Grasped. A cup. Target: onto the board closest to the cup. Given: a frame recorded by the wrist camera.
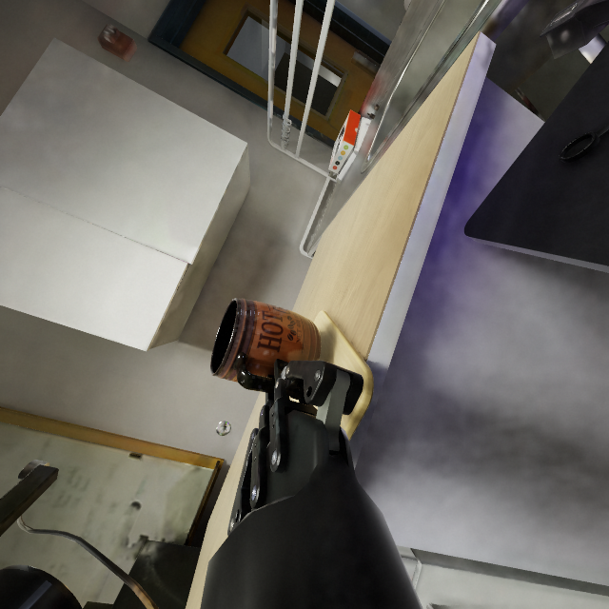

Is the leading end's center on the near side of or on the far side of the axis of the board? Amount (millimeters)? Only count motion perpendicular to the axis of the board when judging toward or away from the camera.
Can't tell exactly from this view: somewhere between 25.0 mm to the near side and 7.0 mm to the near side. I'd look again from closer, or from another side.

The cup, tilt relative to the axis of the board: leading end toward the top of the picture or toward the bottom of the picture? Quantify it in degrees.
up, 6 degrees

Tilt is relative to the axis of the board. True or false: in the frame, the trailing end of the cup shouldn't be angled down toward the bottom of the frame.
True

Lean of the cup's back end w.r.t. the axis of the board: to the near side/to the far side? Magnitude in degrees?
near side, 20 degrees

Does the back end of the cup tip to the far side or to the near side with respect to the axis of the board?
near side

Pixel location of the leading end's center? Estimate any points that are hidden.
[301, 351]

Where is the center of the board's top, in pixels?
[313, 373]

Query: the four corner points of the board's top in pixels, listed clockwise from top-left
[320, 307], [373, 378], [297, 517], [290, 371]

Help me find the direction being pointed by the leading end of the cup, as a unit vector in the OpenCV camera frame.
[0.80, 0.32, 0.51]

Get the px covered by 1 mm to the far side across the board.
0.2

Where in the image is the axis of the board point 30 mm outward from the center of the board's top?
[294, 366]

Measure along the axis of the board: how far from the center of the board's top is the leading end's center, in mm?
31.9 mm

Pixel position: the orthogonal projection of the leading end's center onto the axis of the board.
[292, 366]

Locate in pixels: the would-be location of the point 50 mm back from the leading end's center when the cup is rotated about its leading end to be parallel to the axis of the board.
[266, 338]

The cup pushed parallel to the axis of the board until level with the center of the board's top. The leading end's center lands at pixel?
[322, 358]
